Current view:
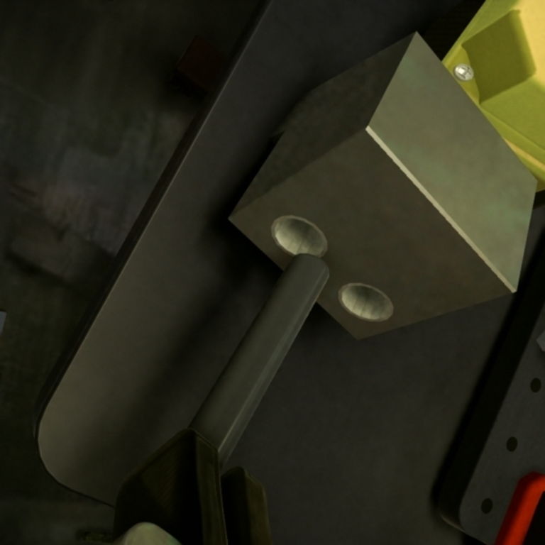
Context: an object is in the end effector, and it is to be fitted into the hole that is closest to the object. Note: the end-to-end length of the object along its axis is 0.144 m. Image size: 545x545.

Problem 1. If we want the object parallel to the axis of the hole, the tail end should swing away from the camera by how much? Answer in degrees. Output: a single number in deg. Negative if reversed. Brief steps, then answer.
Leading end at [312, 263]
50 mm back along its center line: [221, 422]
If it were straight, that would be at [235, 422]
The difference has a component of 7.4 px further from the camera
At about 1.78 px/mm, that's 7.4 / 1.78 = 4.2 mm
Its tail end leans asin(4.2 / 50) = 5° that way, so its leading end points nearer to the camera
Answer: -5

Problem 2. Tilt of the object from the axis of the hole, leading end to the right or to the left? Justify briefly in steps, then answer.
Leading end at [312, 263]
50 mm back along its center line: [221, 422]
If it were straight, that would be at [235, 422]
The difference has a component of 11.7 px to the left
At about 4.52 px/mm, that's 11.7 / 4.52 = 2.6 mm
Its tail end leans asin(2.6 / 50) = 3° that way, so its leading end points to the right
Answer: Right
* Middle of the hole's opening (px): [298, 238]
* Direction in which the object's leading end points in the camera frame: [0.45, -0.72, 0.53]
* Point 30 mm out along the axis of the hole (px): [255, 320]
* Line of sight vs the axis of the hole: 49 degrees
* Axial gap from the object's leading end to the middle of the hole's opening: 5.9 mm
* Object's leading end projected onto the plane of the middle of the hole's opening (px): [320, 248]
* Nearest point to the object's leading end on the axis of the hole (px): [291, 253]
